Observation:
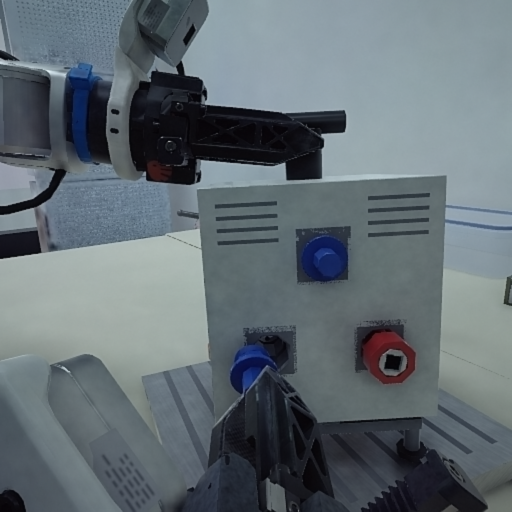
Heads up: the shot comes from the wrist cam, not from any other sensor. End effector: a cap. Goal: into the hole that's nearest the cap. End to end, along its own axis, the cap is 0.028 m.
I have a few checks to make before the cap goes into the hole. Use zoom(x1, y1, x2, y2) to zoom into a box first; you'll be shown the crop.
zoom(170, 280, 300, 410)
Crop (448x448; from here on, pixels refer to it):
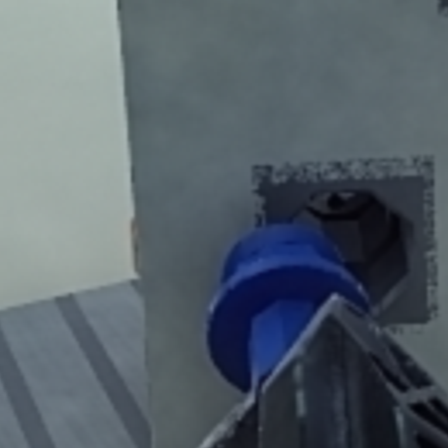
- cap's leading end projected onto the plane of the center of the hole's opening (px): (281,253)
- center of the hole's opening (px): (347,253)

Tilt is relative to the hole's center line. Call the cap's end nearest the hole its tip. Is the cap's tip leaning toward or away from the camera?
It's leaning toward the camera.

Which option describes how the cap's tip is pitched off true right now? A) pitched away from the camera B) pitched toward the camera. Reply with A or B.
B
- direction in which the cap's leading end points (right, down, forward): [-0.08, -0.36, 0.93]
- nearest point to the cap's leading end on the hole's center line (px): (349,267)

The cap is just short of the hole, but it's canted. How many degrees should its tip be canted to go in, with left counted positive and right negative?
-3°

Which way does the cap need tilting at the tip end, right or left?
Right
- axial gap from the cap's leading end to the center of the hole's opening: 4.9 mm
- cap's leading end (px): (282,268)
